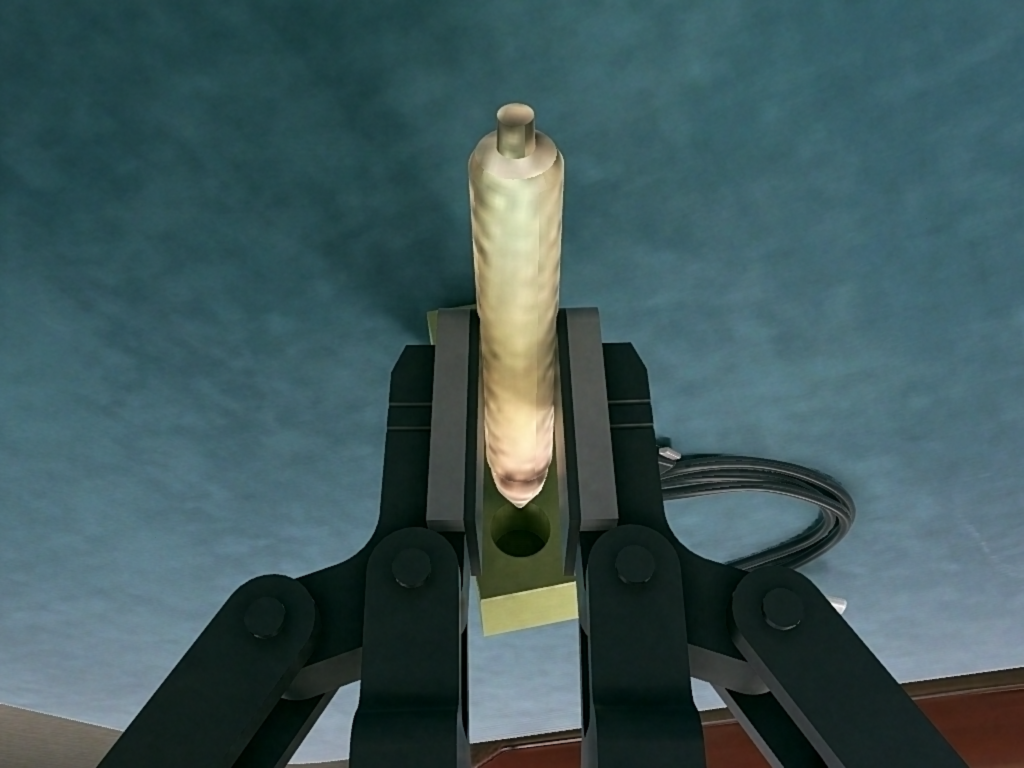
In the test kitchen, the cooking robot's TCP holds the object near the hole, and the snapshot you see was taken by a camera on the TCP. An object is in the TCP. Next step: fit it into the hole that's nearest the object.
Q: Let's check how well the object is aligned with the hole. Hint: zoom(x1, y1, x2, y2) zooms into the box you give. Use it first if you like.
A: zoom(440, 440, 650, 650)
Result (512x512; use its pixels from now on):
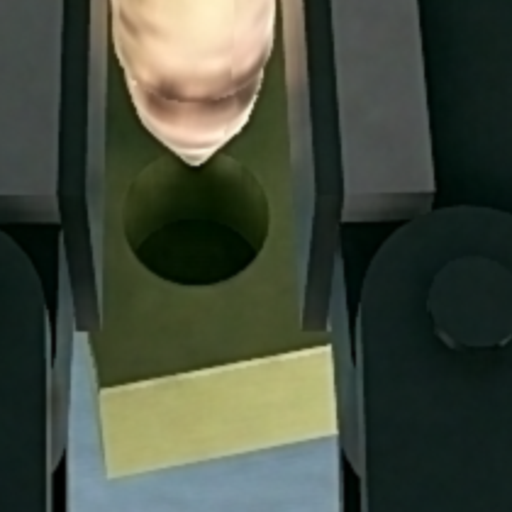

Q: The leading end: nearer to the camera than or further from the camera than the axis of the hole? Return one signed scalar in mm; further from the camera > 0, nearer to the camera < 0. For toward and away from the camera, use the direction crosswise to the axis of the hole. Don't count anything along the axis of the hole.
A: 3.8

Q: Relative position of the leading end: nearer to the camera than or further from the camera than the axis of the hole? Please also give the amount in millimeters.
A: 3.8 mm further

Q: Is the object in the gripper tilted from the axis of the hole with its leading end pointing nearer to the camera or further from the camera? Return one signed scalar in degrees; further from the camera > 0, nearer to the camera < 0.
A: -5

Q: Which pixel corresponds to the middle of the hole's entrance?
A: [195, 216]

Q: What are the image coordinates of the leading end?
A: [194, 157]

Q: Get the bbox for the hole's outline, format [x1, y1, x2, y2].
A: [122, 149, 269, 285]

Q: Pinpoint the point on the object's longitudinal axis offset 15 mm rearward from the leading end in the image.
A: [193, 63]

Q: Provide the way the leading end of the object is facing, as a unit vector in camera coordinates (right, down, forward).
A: [0.01, 0.60, 0.80]

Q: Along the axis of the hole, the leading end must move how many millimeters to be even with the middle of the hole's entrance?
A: 3.9 mm

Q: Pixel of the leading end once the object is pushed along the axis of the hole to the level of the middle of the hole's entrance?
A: [194, 176]

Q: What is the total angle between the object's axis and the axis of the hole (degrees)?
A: 5
